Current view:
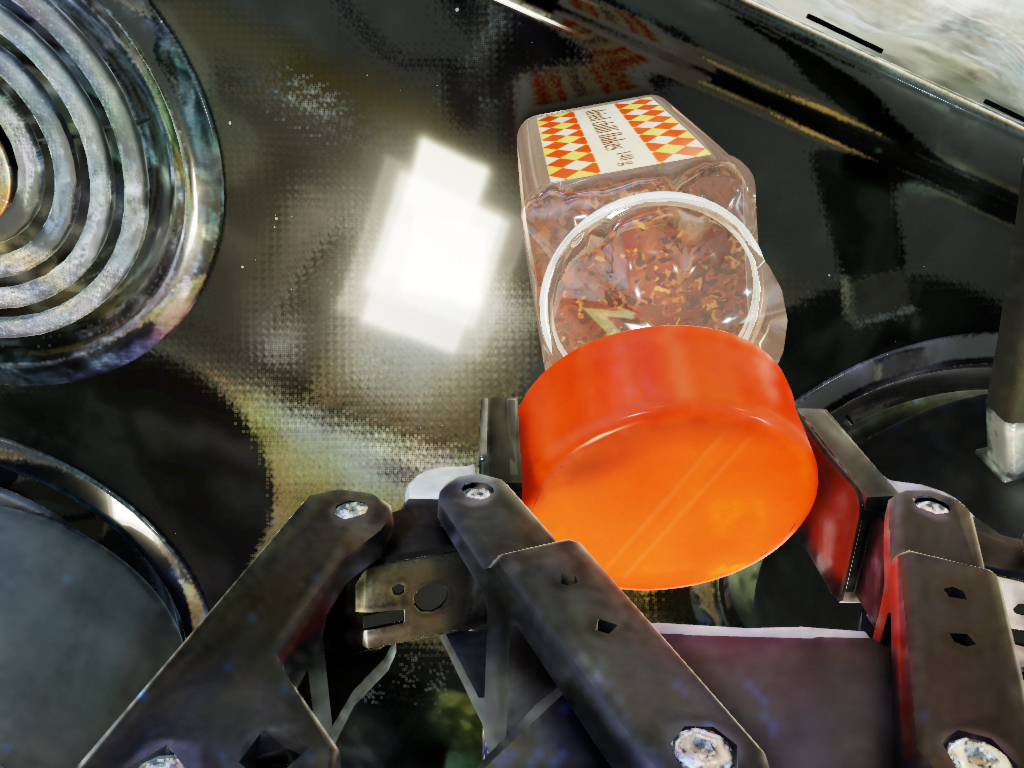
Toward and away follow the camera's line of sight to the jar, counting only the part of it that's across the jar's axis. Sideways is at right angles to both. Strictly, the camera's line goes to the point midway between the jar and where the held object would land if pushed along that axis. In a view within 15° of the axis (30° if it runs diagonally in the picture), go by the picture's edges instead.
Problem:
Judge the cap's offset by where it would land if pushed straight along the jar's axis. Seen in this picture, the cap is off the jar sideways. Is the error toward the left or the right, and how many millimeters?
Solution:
Toward the left, 10.0 mm
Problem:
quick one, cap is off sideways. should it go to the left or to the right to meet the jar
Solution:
to the right
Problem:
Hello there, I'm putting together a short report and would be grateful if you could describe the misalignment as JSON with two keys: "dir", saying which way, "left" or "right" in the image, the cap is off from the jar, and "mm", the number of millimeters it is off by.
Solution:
{"dir": "left", "mm": 10.0}
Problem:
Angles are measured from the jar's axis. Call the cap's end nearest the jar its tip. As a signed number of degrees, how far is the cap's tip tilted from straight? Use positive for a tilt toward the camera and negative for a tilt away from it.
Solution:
+16°
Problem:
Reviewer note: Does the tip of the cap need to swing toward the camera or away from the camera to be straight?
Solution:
The tip needs to swing 16° away from the camera.
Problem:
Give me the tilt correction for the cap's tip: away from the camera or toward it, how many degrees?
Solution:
Away from the camera, 16°
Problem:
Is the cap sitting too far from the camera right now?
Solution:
Yes
